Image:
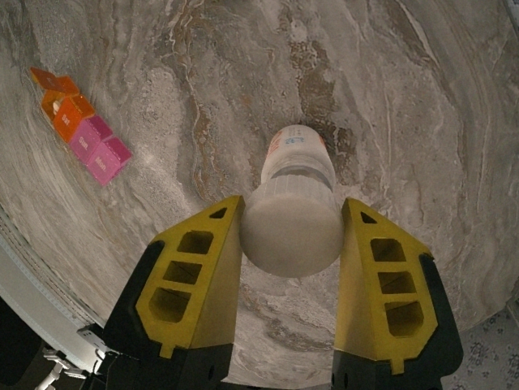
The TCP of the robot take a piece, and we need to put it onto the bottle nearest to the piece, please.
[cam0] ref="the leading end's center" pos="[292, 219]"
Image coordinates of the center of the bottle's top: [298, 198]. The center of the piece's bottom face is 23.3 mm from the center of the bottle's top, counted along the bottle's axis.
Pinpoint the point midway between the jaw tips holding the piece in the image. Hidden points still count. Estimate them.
[293, 202]
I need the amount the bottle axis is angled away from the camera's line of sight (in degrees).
28 degrees
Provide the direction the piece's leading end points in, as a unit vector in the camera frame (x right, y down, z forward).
[0.14, -0.46, 0.88]
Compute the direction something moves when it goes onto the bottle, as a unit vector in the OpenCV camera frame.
[0.12, -0.46, 0.88]
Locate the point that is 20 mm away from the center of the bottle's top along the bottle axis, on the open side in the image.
[299, 219]
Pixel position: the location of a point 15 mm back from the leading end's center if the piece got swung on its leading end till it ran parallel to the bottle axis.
[292, 241]
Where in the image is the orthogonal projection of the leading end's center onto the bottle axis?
[299, 223]
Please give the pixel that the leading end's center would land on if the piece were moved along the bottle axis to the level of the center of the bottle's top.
[293, 194]
